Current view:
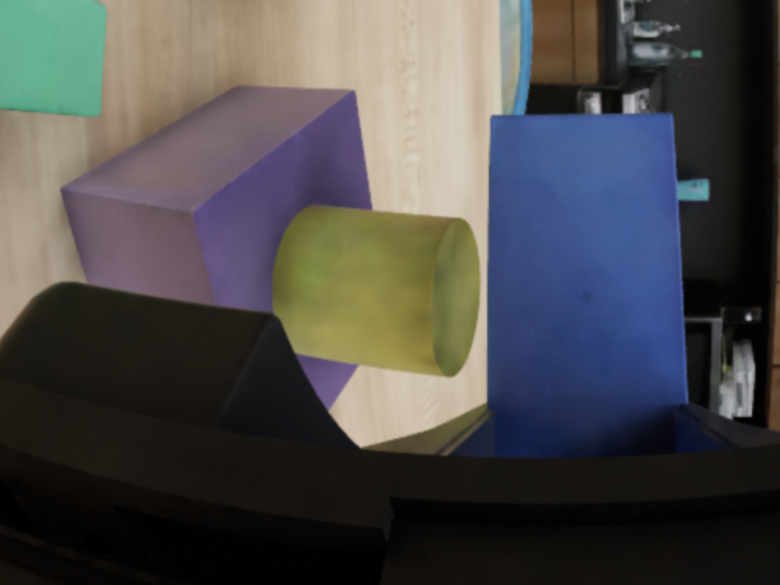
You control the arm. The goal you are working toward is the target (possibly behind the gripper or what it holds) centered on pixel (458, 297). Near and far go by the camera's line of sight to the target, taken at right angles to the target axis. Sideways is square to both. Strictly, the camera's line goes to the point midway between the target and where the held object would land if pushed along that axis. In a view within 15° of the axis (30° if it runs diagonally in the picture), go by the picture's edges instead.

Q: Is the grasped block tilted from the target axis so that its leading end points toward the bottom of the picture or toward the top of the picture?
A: Down
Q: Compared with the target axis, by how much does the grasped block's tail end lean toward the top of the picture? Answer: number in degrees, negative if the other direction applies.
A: 3
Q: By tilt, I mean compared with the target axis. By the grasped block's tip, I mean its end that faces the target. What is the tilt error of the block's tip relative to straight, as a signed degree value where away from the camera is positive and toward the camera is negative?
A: -9°
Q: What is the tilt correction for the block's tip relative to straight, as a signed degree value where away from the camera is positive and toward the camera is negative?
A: +9°
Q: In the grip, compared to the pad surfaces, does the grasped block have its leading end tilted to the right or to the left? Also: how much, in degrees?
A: Left, 90°
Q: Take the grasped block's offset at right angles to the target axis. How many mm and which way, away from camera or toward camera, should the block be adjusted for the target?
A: 3.2 mm toward the camera.
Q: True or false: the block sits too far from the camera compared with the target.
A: True
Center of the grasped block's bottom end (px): (504, 309)
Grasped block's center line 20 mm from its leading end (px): (591, 309)
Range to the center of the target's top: 19.1 cm
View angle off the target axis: 73°
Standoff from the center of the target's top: 10.2 mm
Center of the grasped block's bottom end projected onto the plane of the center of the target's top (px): (461, 306)
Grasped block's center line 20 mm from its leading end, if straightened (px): (590, 314)
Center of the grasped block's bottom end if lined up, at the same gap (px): (501, 300)
